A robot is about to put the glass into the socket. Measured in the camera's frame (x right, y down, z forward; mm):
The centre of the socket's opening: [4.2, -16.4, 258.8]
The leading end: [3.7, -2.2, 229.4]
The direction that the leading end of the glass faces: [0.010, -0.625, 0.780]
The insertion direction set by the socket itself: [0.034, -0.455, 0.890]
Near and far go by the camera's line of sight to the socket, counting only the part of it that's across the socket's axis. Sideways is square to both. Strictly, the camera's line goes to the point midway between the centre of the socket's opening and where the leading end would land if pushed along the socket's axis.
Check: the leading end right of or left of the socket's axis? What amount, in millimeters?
Right, 0.6 mm
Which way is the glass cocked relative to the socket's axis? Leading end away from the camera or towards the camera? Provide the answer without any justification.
Towards
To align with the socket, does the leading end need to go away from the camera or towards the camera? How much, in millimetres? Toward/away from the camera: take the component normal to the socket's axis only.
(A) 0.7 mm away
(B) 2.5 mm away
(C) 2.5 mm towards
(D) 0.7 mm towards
A
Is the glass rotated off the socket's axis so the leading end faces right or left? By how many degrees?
Left, 2 deg
